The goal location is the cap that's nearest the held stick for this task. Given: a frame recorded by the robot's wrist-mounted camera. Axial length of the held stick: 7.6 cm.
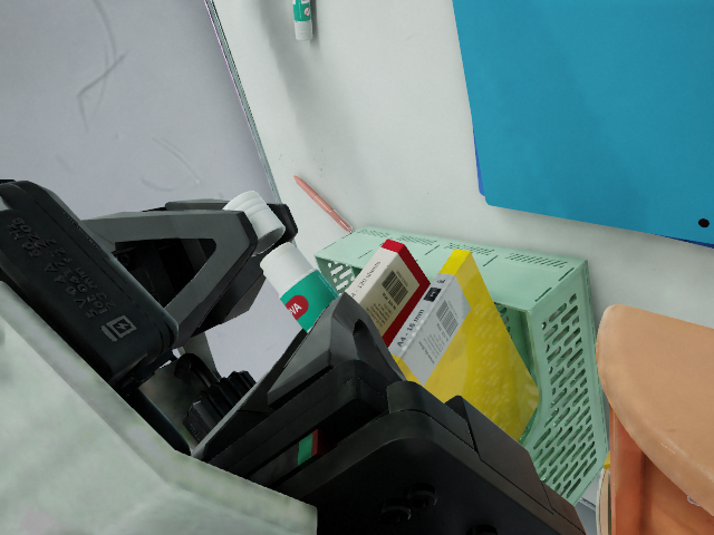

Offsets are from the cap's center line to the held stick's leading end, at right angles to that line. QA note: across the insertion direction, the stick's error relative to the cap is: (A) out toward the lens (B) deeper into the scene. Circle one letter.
A

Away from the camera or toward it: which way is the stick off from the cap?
toward

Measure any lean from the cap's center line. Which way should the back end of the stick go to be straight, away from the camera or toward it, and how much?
Toward the camera, 4 degrees.

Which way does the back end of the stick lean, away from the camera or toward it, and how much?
Away from the camera, 4 degrees.

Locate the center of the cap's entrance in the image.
(266, 241)

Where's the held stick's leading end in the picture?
(274, 253)

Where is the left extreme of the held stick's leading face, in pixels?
(259, 265)

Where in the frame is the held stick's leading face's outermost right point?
(290, 241)

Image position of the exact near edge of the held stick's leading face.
(272, 250)

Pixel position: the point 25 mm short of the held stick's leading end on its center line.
(312, 301)

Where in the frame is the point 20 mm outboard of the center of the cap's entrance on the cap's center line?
(295, 278)

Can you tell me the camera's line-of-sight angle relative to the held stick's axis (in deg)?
79°

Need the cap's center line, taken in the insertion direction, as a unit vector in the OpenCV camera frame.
[-0.63, -0.77, 0.13]

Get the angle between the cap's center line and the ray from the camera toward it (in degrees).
73°

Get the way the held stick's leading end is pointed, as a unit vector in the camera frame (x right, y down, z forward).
[-0.62, -0.78, 0.07]

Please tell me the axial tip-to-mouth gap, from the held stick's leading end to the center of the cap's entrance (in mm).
7.3 mm

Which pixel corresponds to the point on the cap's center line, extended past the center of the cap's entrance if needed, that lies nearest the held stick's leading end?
(277, 255)

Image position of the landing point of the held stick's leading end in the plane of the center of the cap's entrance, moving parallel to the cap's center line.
(263, 239)

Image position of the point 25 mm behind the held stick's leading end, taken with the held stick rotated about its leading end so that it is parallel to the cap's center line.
(312, 301)
